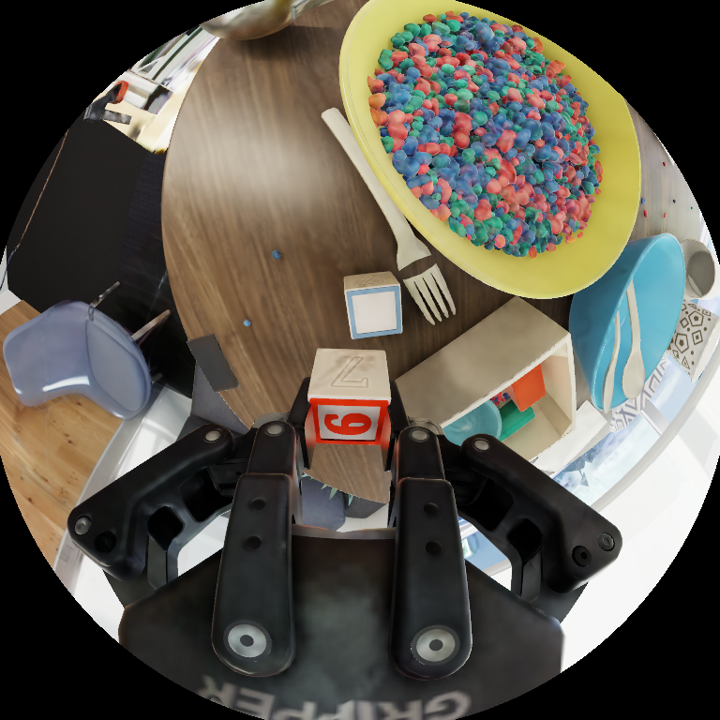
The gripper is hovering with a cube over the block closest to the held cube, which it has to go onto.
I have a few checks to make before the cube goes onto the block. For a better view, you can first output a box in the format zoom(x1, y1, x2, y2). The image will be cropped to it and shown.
zoom(250, 260, 470, 480)
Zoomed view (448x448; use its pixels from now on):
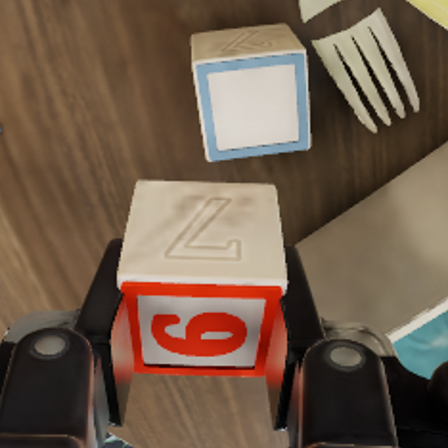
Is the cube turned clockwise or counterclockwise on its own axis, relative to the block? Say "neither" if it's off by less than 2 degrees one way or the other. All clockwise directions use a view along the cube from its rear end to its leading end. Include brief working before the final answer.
Across its leading end, its midline runs from (139, 230) to (269, 234)
Matched to the block, that would run from (140, 237) to (269, 226)
So it's rolled about 9° clockwise
Answer: clockwise
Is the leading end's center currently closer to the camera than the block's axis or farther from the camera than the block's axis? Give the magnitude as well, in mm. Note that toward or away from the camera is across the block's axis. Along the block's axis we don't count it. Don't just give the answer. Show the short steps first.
Leading end at (203, 232), block at (255, 109)
Gap along the axis ≈ 29.6 mm
Pushed straight on, it lands at (199, 170)
Its miss has a component of 50.2 px farther from the camera
Scale that way ≈ 3.27 px/mm
Offset = 50.2 / 3.27 = 15.4 mm
Answer: 15.4 mm farther
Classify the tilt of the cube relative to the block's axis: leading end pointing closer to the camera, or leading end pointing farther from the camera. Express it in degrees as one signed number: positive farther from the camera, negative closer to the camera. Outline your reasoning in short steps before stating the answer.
Leading end at (203, 232)
30 mm back along its center line: (200, 335)
If it were straight, that would be at (211, 325)
The difference has a component of 9.0 px farther from the camera
At about 3.59 px/mm, that's 9.0 / 3.59 = 2.5 mm
Its rear end leans asin(2.5 / 30) = 5° that way, so its leading end points closer to the camera
Answer: -5
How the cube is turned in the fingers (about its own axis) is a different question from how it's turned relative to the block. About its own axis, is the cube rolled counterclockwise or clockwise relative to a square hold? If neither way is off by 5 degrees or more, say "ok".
ok
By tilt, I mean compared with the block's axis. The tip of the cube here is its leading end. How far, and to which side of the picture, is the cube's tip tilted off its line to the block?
5° to the right
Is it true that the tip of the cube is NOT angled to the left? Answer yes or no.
yes
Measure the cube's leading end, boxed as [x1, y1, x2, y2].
[135, 177, 275, 278]
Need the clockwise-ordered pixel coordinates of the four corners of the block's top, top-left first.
(194, 65), (305, 52), (309, 149), (209, 162)
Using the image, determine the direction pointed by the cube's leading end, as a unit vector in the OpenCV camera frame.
[-0.01, -0.62, 0.78]
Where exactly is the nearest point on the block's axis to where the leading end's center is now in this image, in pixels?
(272, 161)
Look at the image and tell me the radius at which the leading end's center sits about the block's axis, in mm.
23.7
